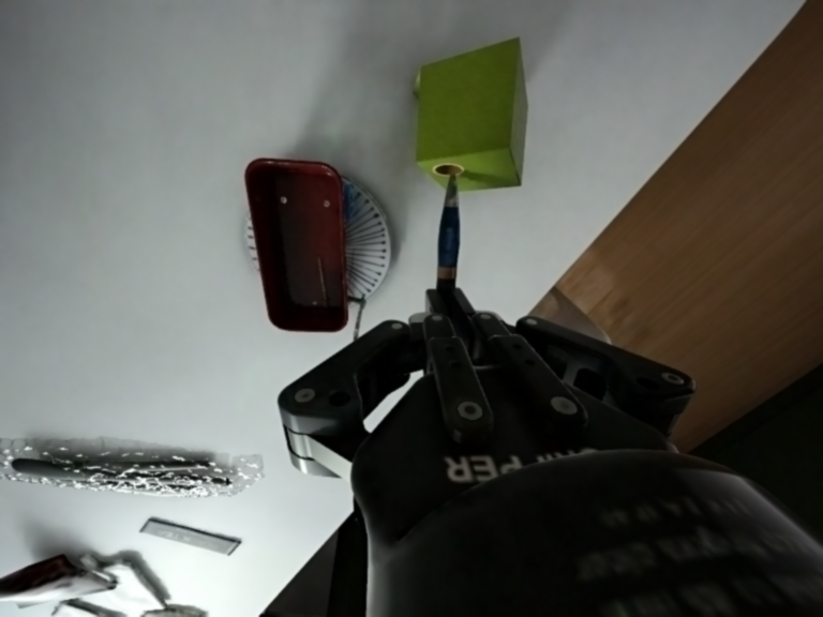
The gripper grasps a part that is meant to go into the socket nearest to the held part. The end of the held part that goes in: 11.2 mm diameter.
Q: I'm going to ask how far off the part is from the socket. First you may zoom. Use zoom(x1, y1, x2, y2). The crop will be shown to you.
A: zoom(400, 160, 510, 270)
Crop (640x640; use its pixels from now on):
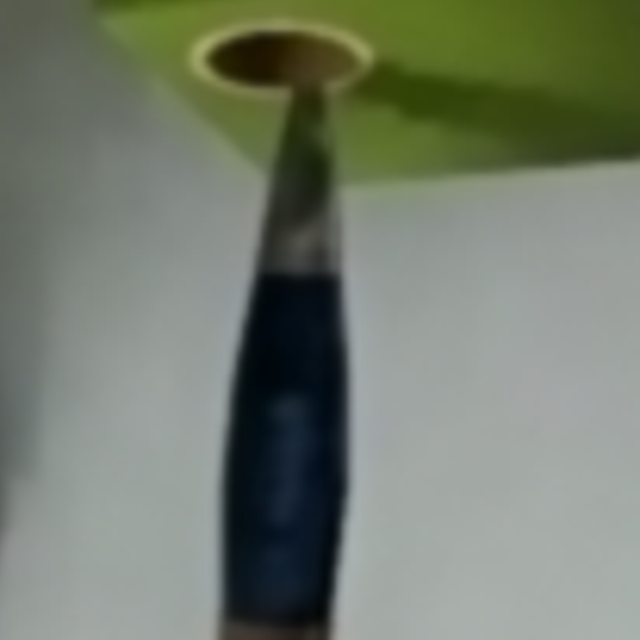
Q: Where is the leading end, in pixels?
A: (310, 82)
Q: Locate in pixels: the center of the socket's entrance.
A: (281, 61)
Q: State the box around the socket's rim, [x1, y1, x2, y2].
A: [205, 30, 357, 89]
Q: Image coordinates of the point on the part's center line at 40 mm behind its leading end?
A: (279, 561)
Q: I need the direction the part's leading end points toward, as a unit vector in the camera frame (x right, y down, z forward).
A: [0.02, -0.93, -0.35]
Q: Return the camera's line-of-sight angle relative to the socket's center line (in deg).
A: 69.5°
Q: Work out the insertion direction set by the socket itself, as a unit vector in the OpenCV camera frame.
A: [0.05, -0.99, -0.10]
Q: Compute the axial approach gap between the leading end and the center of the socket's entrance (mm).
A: 1.8 mm
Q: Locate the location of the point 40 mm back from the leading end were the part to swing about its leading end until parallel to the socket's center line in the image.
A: (278, 567)
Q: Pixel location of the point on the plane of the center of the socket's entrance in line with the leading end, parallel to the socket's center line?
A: (311, 59)
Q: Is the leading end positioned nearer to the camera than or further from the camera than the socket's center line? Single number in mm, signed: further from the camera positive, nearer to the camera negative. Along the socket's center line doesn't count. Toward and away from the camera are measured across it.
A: -0.4
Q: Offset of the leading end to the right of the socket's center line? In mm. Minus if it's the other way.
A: 2.5
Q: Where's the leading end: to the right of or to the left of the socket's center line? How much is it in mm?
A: right, 2.5 mm
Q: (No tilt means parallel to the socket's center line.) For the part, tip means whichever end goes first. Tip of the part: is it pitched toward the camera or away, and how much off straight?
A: Toward, 15.4°
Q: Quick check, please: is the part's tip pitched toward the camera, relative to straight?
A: Yes
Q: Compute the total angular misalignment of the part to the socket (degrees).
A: 15.4°
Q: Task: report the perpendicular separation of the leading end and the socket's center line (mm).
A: 2.6 mm
